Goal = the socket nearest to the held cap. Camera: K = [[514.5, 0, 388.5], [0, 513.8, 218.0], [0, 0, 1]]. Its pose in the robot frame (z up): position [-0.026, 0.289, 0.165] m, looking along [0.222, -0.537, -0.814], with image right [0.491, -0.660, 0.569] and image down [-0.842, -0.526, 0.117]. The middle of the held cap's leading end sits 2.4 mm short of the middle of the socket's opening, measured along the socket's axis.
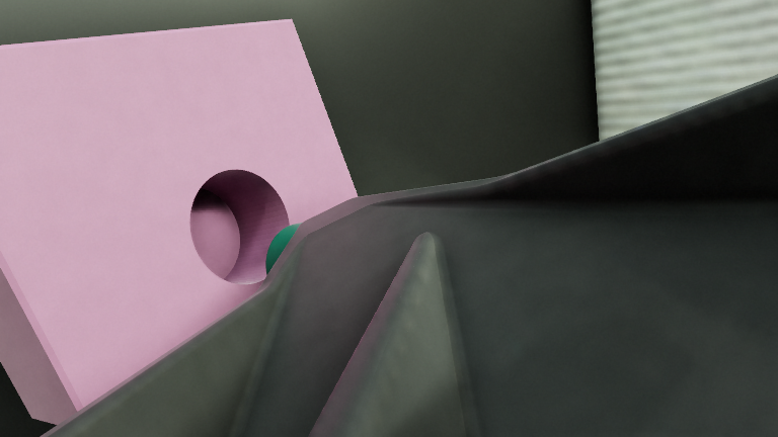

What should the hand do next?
Tilt the held cap's tail end 4° toward the top of the picture and 6° further from the camera, pivoting on its leading end. Shift the held cap 9.5 mm toward the top of the picture and 10.2 mm nearer to the camera. Then slide it straight in.
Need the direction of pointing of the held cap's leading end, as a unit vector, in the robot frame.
[-0.26, 0.06, -0.96]
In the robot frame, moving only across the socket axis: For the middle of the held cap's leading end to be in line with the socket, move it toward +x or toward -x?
+x
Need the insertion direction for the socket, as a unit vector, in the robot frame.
[-0.37, 0.10, -0.93]
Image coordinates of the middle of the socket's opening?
(244, 226)
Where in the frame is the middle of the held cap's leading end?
(299, 263)
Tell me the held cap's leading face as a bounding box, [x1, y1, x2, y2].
[264, 223, 331, 305]
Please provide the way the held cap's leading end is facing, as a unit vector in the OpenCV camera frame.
[-0.72, 0.07, 0.69]
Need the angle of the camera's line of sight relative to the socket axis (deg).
36°
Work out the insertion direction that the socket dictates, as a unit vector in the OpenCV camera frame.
[-0.77, 0.15, 0.62]
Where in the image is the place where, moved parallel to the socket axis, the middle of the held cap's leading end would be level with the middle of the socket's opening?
(292, 264)
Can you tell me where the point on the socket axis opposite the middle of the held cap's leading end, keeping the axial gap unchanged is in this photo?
(251, 224)
